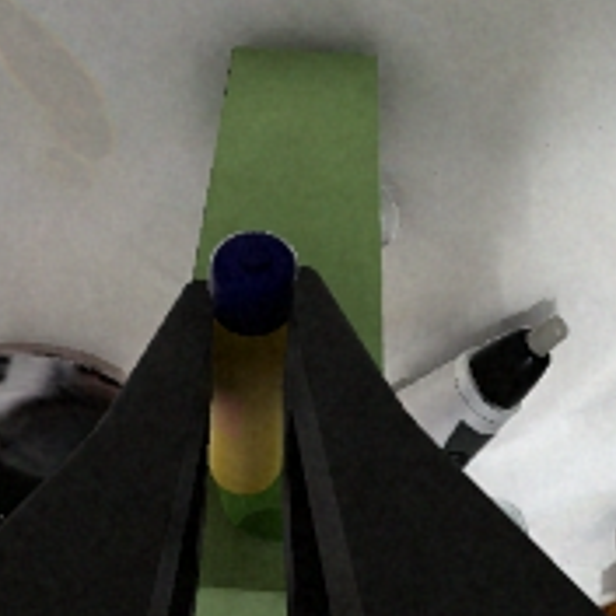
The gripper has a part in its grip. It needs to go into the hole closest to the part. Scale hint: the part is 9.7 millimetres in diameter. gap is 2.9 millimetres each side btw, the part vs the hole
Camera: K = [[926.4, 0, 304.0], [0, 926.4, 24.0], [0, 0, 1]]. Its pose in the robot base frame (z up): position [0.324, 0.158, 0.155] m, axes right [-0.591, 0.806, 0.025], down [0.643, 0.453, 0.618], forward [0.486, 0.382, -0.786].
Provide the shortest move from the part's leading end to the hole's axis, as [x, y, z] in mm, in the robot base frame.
[-2.3, 3.4, 0.9]

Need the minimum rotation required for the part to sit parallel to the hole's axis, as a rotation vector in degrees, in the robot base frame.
[-2, 2, 1]

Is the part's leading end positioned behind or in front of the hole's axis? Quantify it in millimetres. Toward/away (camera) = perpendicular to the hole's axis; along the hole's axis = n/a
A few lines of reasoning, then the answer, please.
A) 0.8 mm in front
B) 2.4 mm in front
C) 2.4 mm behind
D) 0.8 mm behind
Leading end at (245, 461), hole at (275, 482)
Gap along the axis ≈ 4.1 mm
Pushed straight in, it lands at (245, 476)
Its miss has a component of 6.0 px away from the viewer
Scale that way ≈ 7.3 px/mm
Offset = 6.0 / 7.3 = 0.8 mm
Final answer: D

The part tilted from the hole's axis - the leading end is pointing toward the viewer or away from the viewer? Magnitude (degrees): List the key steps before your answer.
Leading end at (245, 461)
30 mm back along its center line: (251, 322)
If it were straight, that would be at (245, 332)
The difference has a component of 10.7 px away from the viewer
At about 7.56 px/mm, that's 10.7 / 7.56 = 1.4 mm
Its tail end leans asin(1.4 / 30) = 3° that way, so its leading end points toward the viewer
Final answer: Toward, 3°

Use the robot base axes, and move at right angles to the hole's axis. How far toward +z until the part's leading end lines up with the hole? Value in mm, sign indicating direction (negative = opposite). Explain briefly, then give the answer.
Move to the right ≈ 4.1 mm, along [-0.56, 0.83, 0.01]
Move away from the viewer ≈ -0.8 mm, along [-0.01, 0.01, -1.00]
z: 4.1 × 0.01 + -0.8 × -1.0 = 0.8 mm
Final answer: 0.8

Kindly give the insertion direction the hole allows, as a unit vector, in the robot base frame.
[0.83, 0.56, 0.00]
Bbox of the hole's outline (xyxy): [218, 427, 331, 542]
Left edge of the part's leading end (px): (209, 460)
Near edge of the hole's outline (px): (275, 542)
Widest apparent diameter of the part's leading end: 73 px
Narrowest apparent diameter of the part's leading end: 69 px
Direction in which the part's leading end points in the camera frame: [-0.06, 0.81, 0.58]
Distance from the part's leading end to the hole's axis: 4.2 mm
